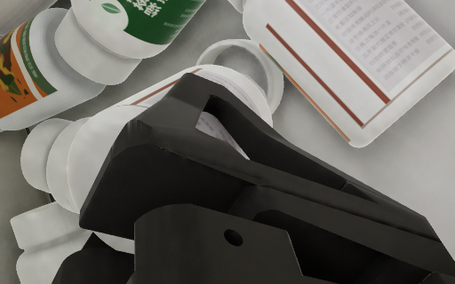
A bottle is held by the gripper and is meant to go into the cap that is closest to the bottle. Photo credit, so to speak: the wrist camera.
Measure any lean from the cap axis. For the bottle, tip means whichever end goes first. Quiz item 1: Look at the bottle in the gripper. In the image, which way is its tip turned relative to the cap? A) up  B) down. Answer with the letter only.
A
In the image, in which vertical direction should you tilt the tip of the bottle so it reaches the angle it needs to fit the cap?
Down
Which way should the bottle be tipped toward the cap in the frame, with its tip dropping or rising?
dropping
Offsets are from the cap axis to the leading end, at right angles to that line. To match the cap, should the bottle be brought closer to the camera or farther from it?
Farther
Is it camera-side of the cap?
Yes.
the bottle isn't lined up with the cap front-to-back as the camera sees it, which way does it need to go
back, away from the camera
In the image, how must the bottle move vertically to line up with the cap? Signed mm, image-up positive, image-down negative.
+10 mm
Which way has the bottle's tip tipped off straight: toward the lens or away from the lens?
Away from the lens, by 6°.
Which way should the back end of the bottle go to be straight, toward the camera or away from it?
Away from the camera, by 6°.
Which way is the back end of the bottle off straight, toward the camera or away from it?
Toward the camera, by 6°.
